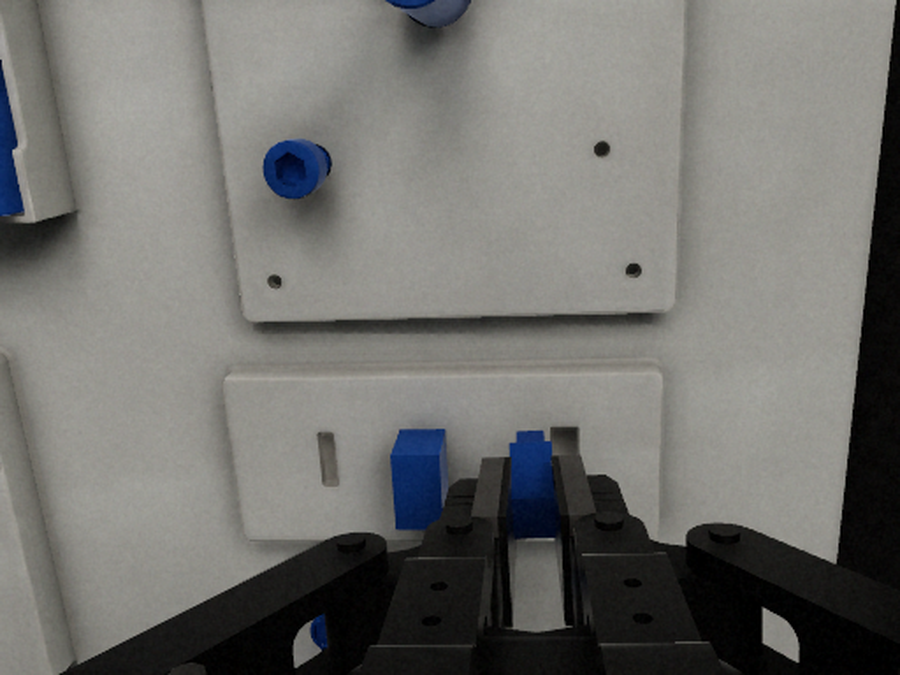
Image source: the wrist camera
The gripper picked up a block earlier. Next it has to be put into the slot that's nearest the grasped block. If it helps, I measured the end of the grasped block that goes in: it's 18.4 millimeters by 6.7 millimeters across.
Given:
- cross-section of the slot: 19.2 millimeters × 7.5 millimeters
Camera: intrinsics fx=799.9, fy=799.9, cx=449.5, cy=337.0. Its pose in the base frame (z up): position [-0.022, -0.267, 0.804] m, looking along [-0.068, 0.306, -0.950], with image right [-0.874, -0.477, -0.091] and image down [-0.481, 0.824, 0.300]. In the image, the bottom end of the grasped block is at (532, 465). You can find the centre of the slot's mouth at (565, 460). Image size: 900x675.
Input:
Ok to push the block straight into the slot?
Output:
No. Shift the block 8.5 mm to the right and 7.0 mm away from the viewer. Then guide it straight in.
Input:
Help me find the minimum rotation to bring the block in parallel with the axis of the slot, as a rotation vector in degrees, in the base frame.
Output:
[-1, 0, 0]
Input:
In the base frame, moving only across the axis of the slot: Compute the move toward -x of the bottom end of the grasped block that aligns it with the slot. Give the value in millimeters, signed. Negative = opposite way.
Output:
11.0
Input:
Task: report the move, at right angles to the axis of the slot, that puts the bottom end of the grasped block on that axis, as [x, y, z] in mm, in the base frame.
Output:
[-11.0, 1.1, 0.0]
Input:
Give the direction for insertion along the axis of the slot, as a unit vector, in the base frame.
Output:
[0.00, 0.00, -1.00]
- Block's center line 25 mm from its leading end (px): (534, 516)
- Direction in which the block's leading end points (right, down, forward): [0.08, -0.29, 0.95]
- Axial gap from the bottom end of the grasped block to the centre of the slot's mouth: 16.1 mm
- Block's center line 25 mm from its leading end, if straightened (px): (532, 517)
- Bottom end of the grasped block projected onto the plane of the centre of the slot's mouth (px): (531, 437)
